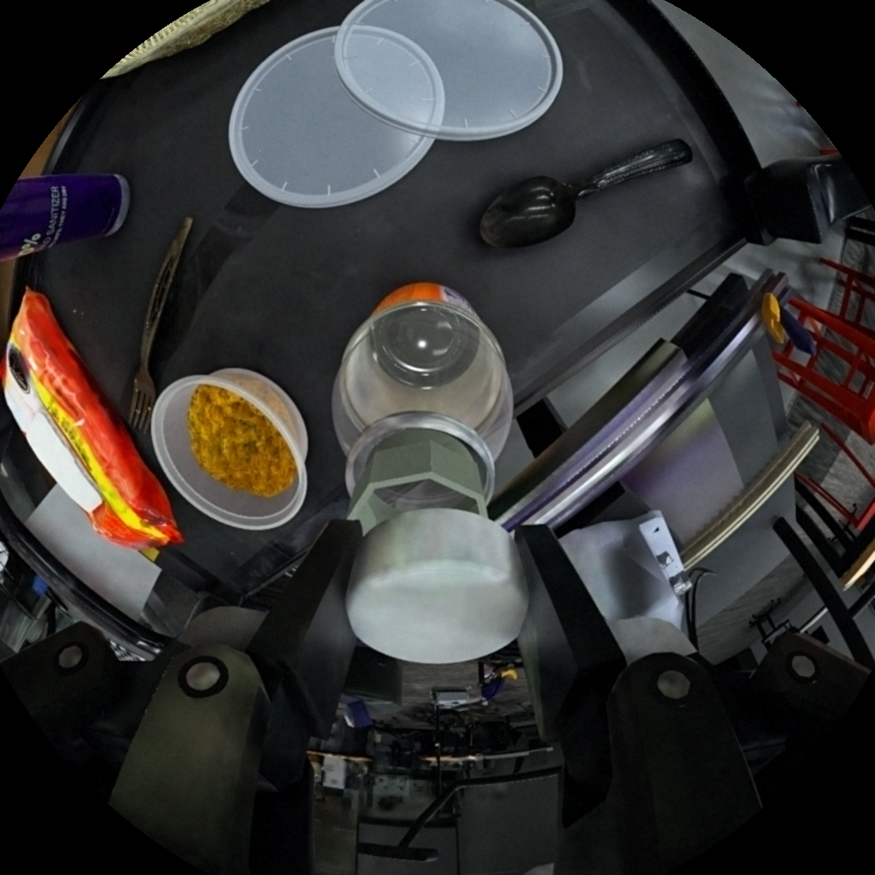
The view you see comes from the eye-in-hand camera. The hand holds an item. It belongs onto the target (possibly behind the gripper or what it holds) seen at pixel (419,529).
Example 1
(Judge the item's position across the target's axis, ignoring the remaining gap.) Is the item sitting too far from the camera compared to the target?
Yes
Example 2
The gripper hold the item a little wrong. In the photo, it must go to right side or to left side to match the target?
Left side
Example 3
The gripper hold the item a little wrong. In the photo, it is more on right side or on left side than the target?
Right side
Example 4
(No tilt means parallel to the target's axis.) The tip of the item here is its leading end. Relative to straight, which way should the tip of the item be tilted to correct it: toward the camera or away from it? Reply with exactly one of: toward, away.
toward
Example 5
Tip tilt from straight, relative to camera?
5° away from the camera.
